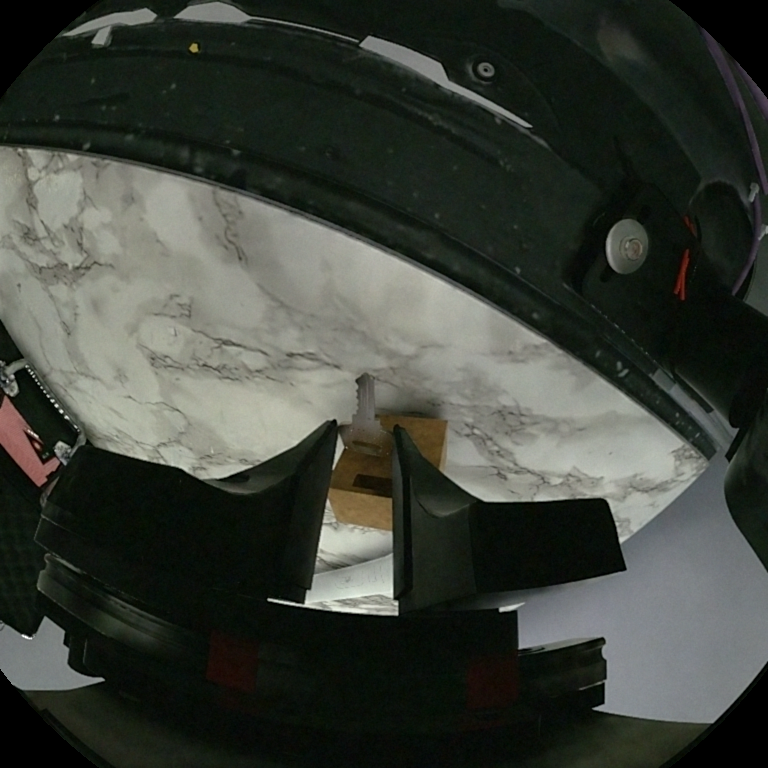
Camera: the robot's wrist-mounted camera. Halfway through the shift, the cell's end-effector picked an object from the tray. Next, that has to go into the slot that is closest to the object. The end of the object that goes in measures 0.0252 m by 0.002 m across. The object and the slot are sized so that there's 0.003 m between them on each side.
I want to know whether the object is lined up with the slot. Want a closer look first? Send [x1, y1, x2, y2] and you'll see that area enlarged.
[220, 250, 480, 510]
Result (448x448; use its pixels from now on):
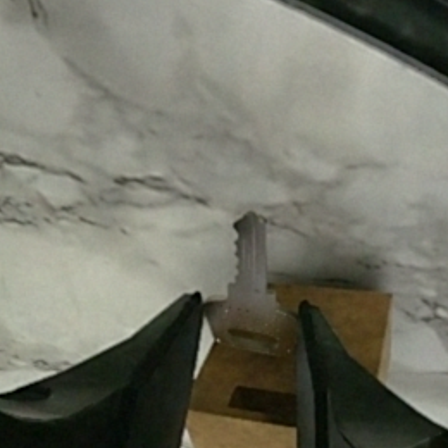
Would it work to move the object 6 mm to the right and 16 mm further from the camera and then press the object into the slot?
Not yet. That move goes the wrong way. Tilt the object's tail end 6° to the left and 12° further from the camera, pivoting on its leading end. Twist it 2° clockwise, as seen from its tail end. Move the object 6 mm to the right and 16 mm nearer to the camera. Then push it straight in.
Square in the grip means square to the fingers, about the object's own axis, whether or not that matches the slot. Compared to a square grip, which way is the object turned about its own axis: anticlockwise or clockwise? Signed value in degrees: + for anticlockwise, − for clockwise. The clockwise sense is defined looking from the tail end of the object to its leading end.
-9
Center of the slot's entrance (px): (286, 404)
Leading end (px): (252, 348)
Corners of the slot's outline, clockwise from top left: (235, 385), (346, 400), (340, 424), (226, 407)
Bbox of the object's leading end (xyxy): [215, 338, 290, 358]
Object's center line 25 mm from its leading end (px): (251, 292)
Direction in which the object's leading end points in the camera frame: [-0.03, 0.71, 0.70]
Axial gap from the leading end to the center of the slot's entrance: 7 mm
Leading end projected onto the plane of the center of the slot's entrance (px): (255, 365)
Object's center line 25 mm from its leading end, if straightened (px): (239, 278)
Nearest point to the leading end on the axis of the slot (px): (283, 387)
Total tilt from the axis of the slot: 13°
